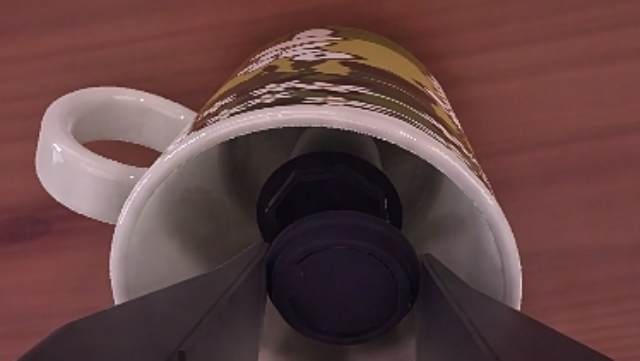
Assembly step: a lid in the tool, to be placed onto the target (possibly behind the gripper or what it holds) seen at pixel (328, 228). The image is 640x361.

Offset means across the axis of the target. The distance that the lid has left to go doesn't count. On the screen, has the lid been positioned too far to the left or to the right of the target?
It has been positioned too far to the right.

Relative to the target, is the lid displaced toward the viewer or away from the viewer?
Away from the viewer

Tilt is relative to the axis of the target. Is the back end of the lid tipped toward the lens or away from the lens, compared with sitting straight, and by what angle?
Away from the lens, 4°

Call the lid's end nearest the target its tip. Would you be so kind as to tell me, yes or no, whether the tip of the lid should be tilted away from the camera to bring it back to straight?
Yes
